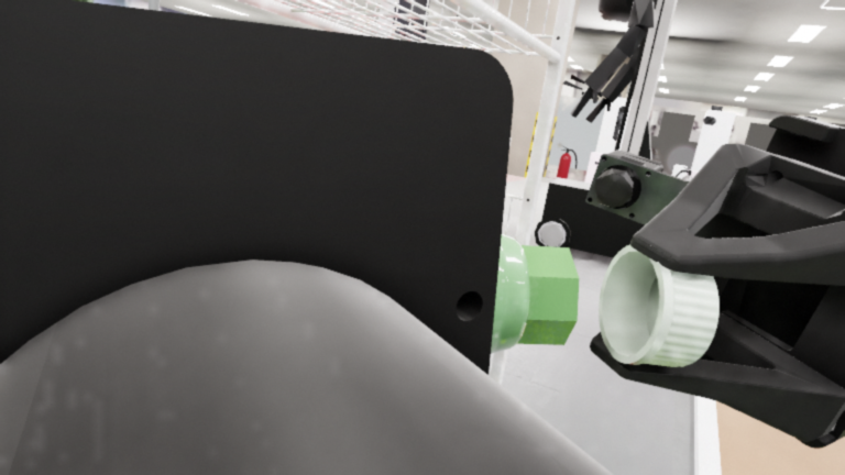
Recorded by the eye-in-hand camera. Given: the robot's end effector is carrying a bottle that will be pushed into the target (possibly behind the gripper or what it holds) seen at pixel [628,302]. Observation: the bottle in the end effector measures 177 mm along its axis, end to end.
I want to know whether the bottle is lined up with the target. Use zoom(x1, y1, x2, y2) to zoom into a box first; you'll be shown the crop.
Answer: zoom(460, 180, 720, 440)
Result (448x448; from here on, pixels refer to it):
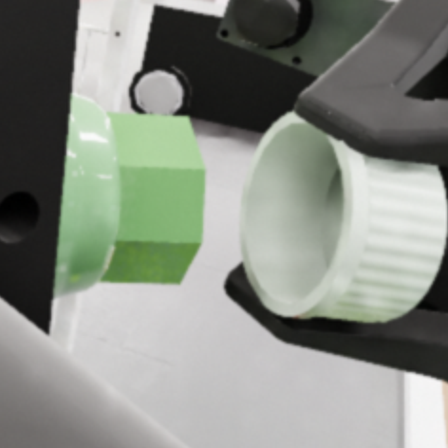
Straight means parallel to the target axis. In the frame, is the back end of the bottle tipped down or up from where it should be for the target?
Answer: down
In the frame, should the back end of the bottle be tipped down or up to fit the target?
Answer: up
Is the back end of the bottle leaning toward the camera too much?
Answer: No
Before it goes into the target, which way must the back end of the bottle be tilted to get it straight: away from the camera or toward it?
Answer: The back end must be tilted 2° toward the camera.
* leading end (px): [171, 196]
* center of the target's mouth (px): [291, 211]
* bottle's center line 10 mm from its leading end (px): [108, 194]
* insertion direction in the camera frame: [0.98, 0.13, 0.14]
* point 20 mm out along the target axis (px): [170, 196]
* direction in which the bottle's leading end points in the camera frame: [0.99, 0.05, 0.12]
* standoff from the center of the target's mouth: 19.7 mm
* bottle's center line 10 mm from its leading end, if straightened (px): [109, 188]
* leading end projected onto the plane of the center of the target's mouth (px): [289, 211]
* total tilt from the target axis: 5°
